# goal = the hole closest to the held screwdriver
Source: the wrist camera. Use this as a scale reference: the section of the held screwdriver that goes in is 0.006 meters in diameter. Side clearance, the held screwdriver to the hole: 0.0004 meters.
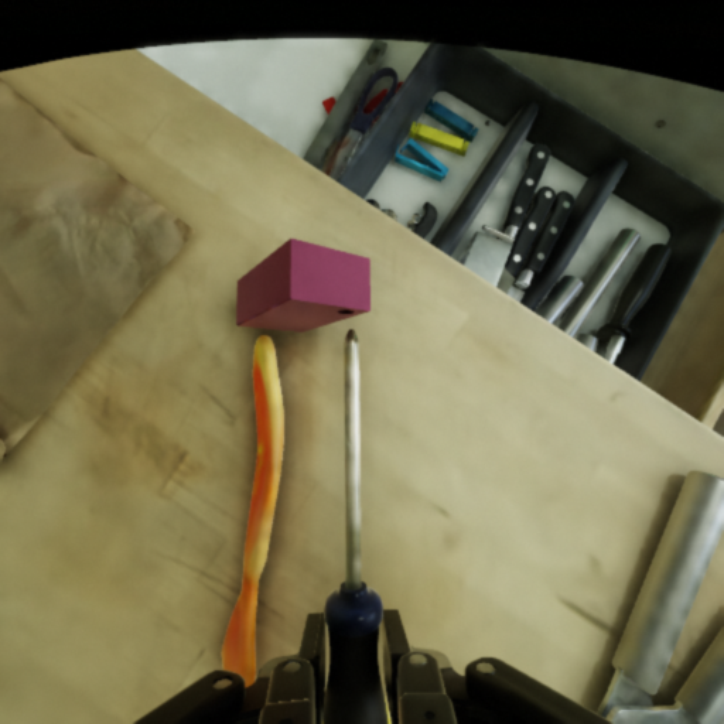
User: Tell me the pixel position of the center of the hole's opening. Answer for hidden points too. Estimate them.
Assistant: [345, 312]
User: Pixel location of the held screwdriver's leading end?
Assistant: [351, 329]
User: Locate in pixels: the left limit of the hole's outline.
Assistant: [337, 312]
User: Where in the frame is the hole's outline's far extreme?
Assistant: [346, 314]
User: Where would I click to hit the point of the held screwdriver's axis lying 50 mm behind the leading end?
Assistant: [352, 456]
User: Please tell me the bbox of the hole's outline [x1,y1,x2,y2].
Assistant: [337, 310, 354, 314]
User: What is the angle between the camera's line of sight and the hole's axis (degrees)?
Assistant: 77°
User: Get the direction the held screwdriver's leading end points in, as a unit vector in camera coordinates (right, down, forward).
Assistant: [-0.01, -1.00, 0.09]
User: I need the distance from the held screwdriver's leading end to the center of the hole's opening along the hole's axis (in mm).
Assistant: 6.5 mm
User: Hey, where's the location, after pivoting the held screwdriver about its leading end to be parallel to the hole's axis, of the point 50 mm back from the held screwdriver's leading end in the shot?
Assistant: [352, 456]
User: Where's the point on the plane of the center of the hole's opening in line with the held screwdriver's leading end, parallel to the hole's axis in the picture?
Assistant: [351, 313]
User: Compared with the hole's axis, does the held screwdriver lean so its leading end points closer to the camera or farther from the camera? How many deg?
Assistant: 0°
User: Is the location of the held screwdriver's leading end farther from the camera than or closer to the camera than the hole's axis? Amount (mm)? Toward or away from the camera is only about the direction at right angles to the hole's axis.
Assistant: Unclear from this view: probably between 5.0 mm closer and 6.0 mm farther. I'd look again from closer, or from another side.
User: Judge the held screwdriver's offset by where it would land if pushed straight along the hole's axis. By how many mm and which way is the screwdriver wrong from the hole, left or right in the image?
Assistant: 2.1 mm right
